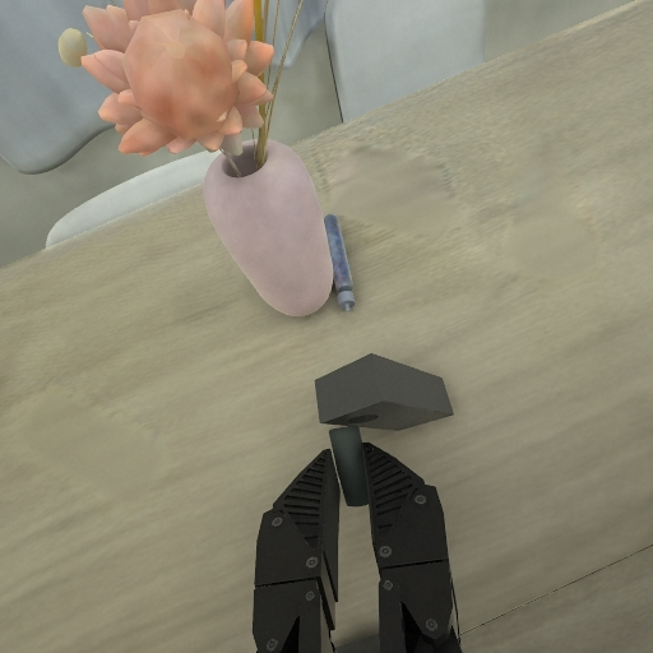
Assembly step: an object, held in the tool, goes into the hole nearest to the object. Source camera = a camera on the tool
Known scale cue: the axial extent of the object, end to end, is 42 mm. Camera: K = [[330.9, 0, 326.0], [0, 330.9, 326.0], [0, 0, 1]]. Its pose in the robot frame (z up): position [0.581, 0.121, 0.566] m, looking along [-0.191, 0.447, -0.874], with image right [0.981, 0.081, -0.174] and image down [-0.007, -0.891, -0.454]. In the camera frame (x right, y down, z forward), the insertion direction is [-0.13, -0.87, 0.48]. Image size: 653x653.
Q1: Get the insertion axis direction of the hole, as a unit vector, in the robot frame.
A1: [-0.22, 0.98, 0.00]
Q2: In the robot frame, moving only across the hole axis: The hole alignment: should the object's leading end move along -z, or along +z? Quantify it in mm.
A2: Hard to tell from this view: somewhere between 13 mm -z and 2 mm +z. I'd look again from closer, or from another side.
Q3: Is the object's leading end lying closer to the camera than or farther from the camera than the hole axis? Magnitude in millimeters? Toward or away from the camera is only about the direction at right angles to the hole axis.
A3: Can't tell exactly from this view: probably between 10 mm closer and 5 mm farther. A closer look or another angle would help.
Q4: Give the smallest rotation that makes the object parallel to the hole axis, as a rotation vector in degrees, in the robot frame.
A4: [-11, -2, 0]
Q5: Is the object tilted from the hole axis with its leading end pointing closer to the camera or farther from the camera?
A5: closer
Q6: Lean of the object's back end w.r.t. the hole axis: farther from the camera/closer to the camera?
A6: farther
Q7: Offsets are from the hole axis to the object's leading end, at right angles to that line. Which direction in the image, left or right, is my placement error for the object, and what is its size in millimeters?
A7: Left, 12 mm
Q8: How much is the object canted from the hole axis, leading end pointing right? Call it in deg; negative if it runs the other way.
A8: -1
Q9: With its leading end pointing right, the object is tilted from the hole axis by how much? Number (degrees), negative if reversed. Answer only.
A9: -1
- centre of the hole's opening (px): (362, 419)
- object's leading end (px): (343, 427)
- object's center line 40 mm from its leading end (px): (356, 501)
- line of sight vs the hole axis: 78 degrees
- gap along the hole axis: 3 mm
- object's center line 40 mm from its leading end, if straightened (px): (355, 502)
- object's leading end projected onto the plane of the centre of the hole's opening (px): (342, 421)
